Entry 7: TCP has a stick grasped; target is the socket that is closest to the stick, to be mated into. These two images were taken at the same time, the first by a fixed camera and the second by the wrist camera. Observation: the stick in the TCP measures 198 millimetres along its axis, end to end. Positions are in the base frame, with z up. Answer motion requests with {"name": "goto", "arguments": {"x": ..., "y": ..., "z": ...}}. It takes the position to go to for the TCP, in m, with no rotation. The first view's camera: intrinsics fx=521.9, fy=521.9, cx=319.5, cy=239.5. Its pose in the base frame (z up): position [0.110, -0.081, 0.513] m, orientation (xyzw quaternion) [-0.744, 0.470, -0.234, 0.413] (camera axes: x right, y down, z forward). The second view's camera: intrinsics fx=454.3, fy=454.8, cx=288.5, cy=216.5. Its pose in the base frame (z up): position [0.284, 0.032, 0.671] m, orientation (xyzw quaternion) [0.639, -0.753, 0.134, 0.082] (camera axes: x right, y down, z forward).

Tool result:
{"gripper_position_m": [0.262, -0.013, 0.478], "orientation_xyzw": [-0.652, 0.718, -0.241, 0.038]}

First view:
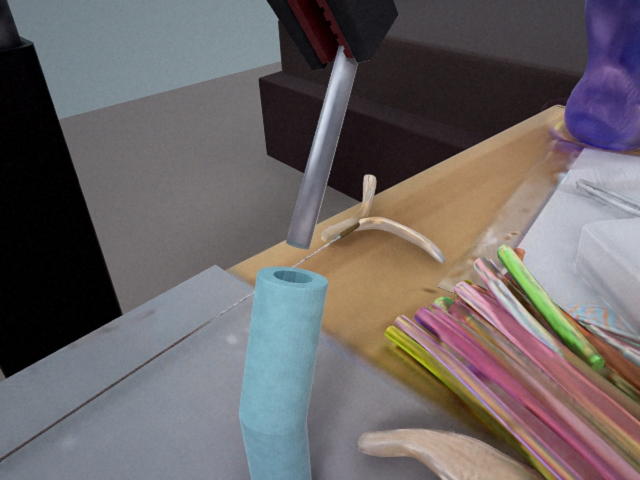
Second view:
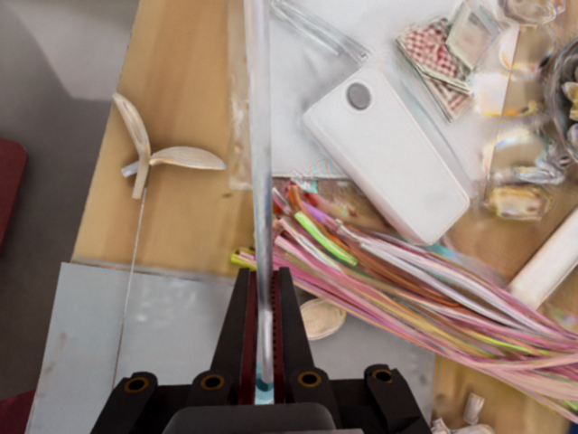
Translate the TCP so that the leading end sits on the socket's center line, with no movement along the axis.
{"name": "goto", "arguments": {"x": 0.262, "y": -0.013, "z": 0.478}}
